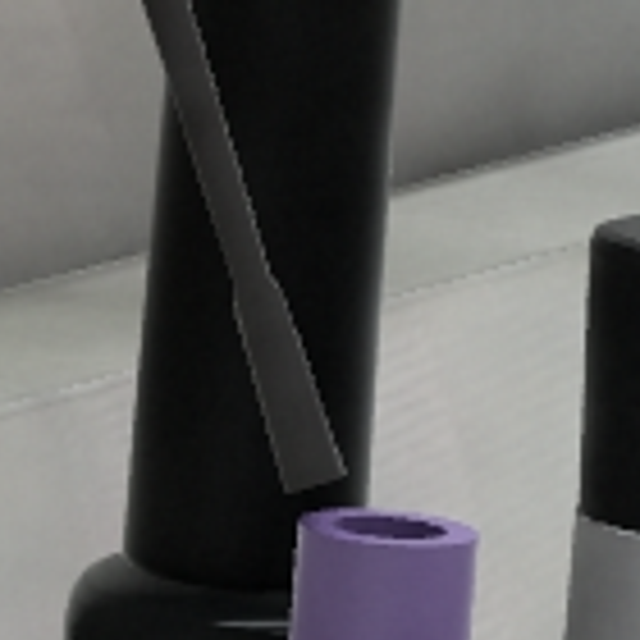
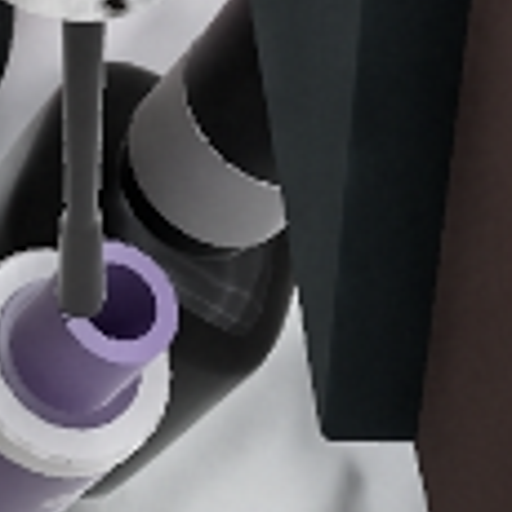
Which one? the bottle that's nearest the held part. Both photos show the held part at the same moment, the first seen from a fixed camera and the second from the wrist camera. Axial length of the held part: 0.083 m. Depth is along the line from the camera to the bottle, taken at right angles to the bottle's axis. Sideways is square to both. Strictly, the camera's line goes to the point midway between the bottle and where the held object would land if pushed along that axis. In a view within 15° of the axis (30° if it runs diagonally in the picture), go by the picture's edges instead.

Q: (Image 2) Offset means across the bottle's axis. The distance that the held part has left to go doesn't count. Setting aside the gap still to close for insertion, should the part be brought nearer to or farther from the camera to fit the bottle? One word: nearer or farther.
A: farther

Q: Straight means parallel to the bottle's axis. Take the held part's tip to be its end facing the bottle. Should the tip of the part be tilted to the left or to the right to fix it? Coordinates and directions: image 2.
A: The tip should be tilted to the left.

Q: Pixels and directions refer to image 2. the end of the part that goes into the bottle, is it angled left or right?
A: right

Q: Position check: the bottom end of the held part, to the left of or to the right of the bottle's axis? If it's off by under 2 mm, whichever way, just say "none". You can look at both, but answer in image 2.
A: Left
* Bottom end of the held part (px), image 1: (315, 484)
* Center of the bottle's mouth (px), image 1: (388, 527)
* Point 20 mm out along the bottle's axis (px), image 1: (414, 206)
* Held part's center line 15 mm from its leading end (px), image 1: (243, 250)
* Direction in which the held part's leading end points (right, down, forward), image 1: [0.30, 0.95, 0.07]
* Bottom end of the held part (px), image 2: (81, 297)
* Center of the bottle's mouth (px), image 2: (118, 301)
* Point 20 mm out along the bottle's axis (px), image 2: (223, 194)
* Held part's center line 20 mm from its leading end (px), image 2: (82, 162)
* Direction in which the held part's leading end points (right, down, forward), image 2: [0.00, 0.68, 0.73]
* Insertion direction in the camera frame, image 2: [-0.39, 0.59, 0.71]
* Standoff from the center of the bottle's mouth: 2.5 mm
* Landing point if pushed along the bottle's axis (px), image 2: (69, 310)
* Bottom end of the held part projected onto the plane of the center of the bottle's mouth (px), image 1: (312, 524)
